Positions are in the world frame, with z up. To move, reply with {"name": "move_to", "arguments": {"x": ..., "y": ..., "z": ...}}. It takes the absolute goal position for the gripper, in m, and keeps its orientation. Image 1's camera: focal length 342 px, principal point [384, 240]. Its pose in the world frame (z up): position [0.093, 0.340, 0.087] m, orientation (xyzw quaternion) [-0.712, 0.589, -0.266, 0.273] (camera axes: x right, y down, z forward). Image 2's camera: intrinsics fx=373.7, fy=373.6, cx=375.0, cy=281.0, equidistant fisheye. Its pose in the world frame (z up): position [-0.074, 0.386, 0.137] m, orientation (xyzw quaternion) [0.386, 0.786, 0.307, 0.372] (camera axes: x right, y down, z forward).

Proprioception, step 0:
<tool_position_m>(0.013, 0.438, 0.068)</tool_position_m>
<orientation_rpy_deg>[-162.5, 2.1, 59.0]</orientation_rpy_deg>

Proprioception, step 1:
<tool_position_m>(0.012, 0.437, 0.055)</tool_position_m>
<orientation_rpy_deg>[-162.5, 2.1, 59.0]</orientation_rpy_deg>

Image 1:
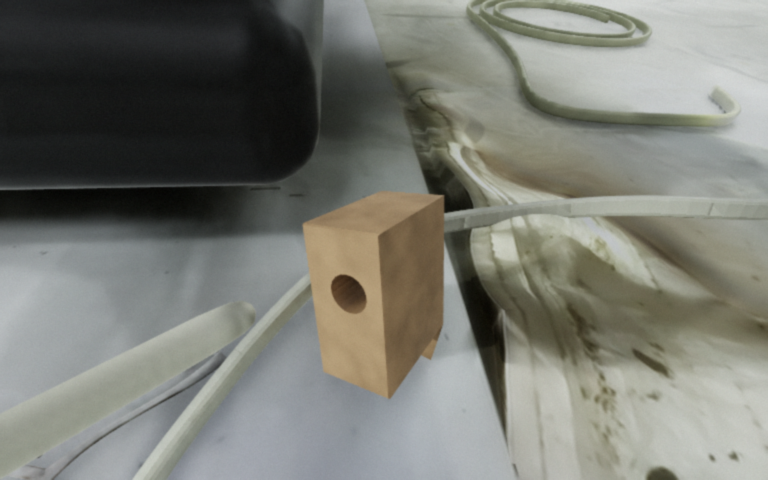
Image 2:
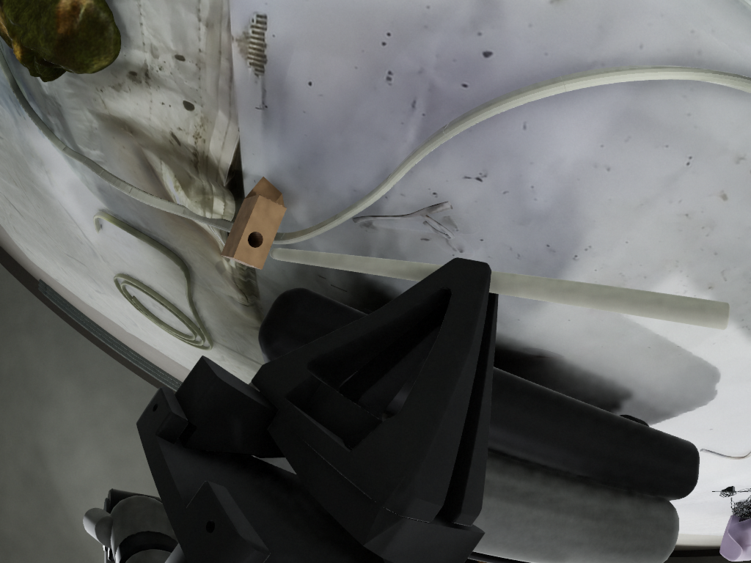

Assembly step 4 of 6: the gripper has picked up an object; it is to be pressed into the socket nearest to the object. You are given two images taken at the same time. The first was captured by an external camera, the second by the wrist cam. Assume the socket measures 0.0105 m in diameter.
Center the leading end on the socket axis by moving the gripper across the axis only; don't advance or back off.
{"name": "move_to", "arguments": {"x": 0.008, "y": 0.429, "z": 0.052}}

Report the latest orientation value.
[-162.5, 2.1, 59.0]
